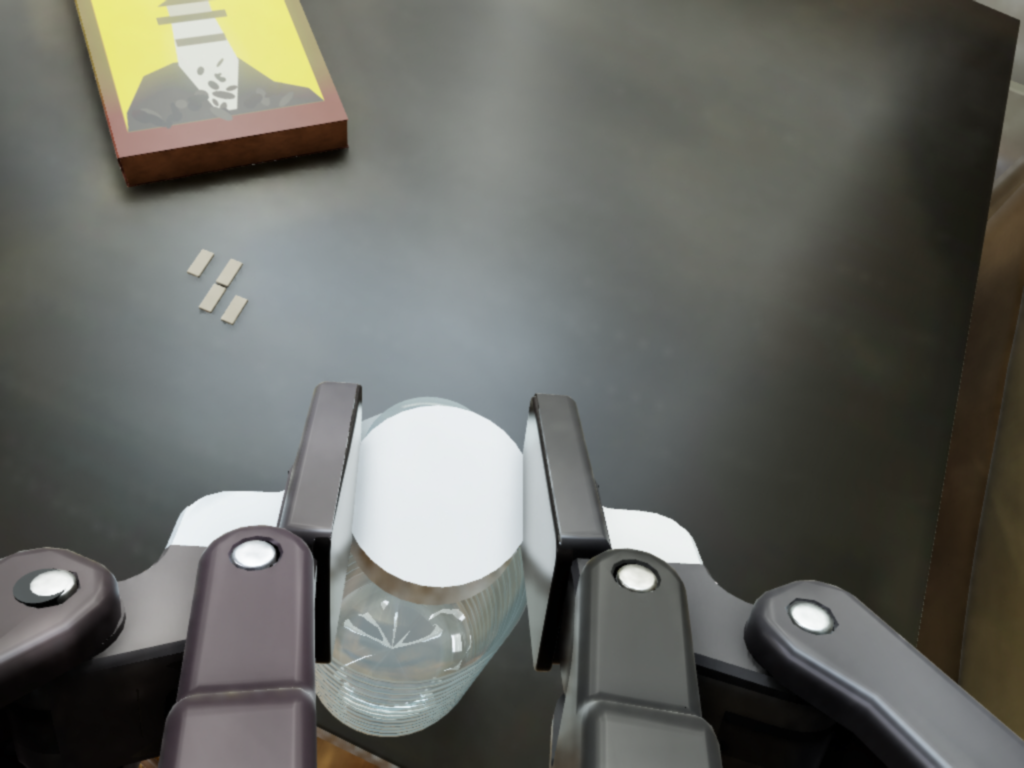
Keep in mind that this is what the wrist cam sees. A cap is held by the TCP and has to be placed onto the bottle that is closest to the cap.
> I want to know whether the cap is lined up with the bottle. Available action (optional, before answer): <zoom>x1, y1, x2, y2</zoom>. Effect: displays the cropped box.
<zoom>100, 228, 640, 768</zoom>
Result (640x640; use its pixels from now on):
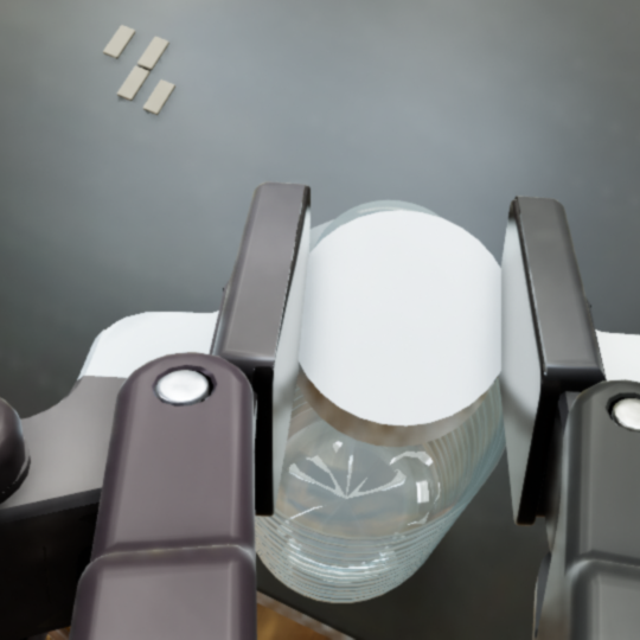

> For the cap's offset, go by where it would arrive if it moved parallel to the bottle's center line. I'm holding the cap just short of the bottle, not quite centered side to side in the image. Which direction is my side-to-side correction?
Leftward.

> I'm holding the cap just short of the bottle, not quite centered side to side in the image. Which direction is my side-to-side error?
Rightward.

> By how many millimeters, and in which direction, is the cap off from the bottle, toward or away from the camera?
13.3 mm toward the camera

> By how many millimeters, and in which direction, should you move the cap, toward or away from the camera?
13.3 mm away from the camera
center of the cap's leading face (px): [396, 341]
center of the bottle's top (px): [391, 272]
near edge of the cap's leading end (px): [374, 445]
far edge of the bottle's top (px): [406, 200]
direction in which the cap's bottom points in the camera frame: [-0.15, 0.45, 0.88]

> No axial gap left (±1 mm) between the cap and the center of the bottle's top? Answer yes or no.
no
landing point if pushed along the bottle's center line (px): [392, 358]
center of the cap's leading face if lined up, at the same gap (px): [395, 252]
